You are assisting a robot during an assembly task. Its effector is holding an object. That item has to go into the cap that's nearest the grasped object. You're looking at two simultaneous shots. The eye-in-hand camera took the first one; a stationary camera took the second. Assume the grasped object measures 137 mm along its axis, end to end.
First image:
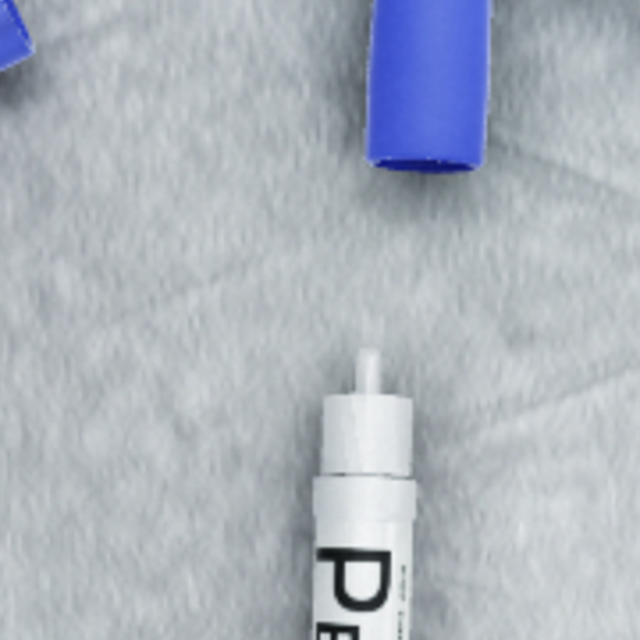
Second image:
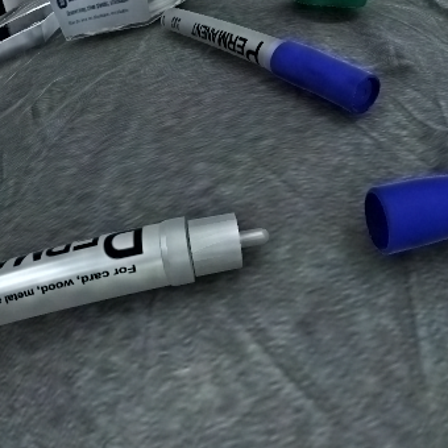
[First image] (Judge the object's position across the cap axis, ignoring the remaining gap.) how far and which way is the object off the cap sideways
6.5 mm left

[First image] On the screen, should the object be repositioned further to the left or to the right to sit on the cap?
It should be repositioned further to the right.

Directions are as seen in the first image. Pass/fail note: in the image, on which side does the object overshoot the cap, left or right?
Left

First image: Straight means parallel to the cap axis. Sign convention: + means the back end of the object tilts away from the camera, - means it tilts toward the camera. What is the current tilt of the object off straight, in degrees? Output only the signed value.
-9

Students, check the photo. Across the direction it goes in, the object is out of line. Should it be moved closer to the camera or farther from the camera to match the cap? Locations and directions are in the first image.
Closer

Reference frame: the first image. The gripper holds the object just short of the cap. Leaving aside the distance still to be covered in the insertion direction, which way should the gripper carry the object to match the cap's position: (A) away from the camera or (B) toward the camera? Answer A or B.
B
